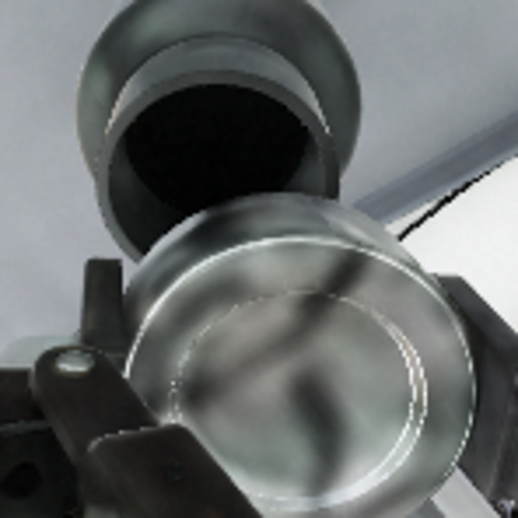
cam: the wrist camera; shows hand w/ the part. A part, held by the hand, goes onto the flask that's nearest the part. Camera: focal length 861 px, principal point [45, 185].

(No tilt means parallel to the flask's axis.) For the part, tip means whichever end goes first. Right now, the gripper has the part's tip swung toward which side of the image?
Left
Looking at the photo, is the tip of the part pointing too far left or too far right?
It's pointing too far left.
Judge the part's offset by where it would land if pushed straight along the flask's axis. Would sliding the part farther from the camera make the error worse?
Yes
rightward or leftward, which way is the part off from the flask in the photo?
rightward
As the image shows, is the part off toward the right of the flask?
Yes
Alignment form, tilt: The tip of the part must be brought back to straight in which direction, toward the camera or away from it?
The tip must be brought back 4.8° toward the camera.
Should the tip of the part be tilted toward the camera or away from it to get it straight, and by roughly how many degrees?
Toward the camera, 4.8°
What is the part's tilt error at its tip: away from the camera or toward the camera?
The tip is off by 4.8° away from the camera.
